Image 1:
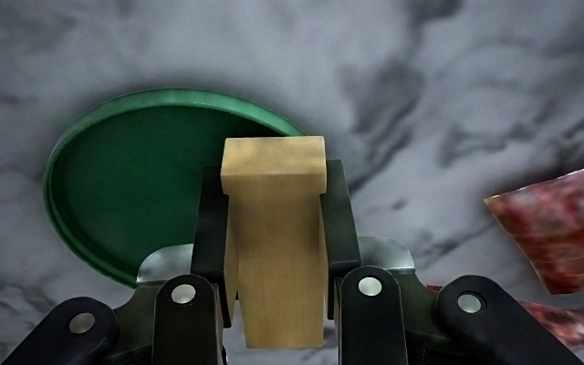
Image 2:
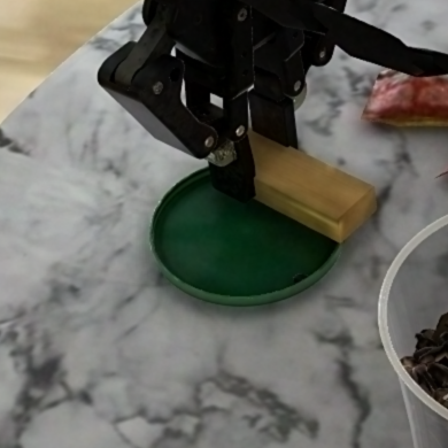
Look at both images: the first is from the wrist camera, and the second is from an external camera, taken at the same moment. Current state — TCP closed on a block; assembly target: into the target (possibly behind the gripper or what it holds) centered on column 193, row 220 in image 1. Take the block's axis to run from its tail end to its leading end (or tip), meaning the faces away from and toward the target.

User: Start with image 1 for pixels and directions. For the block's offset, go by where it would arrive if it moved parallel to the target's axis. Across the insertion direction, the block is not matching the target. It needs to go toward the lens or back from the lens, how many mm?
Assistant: Toward the lens, 1.6 mm.
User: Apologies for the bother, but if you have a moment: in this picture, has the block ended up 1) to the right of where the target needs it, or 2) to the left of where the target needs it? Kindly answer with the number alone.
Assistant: 1
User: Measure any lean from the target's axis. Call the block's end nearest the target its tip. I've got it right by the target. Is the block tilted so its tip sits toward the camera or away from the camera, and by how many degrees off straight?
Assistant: Tip away from the camera, 2°
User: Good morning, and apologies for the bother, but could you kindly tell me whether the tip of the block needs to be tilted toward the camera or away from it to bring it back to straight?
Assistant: Toward
